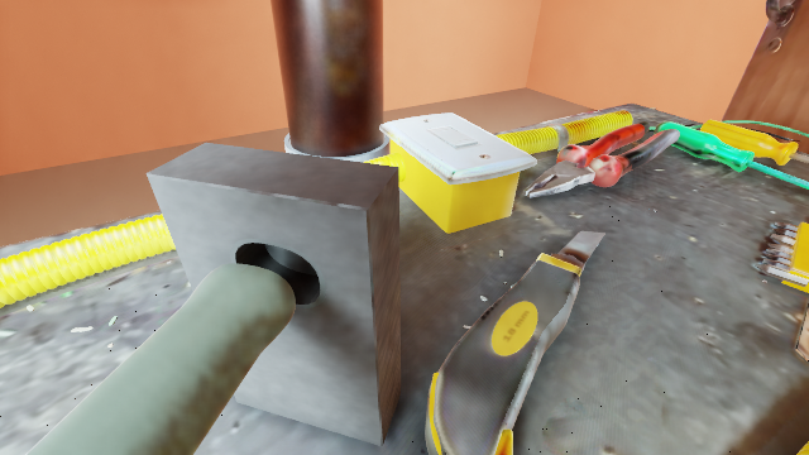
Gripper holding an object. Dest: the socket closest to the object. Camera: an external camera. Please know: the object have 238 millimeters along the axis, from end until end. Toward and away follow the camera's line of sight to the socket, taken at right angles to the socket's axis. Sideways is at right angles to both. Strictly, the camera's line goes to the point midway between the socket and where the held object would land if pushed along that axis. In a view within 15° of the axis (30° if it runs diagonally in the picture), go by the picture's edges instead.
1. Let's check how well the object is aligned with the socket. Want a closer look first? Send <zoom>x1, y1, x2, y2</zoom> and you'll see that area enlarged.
<zoom>70, 165, 360, 455</zoom>
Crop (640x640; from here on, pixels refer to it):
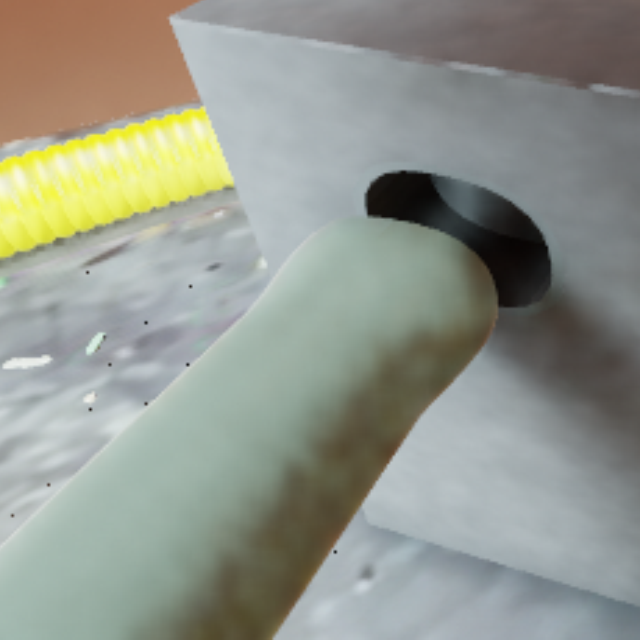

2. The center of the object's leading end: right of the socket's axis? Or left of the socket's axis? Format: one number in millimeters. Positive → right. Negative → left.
-1.5

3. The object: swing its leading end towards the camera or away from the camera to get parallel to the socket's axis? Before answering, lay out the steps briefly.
If it were straight, the object would be seen about 56° from end-on
It's seen about 49° from end-on
Its back end leans 56 - 49 = 7° towards the camera, so its leading end points away from the camera
Final answer: towards
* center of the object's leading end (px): [412, 275]
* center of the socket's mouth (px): [457, 241]
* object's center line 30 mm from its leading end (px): [258, 456]
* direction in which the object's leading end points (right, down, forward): [0.20, -0.47, 0.86]
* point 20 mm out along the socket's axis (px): [367, 345]
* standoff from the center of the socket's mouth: 8.9 mm
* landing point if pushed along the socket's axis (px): [450, 233]
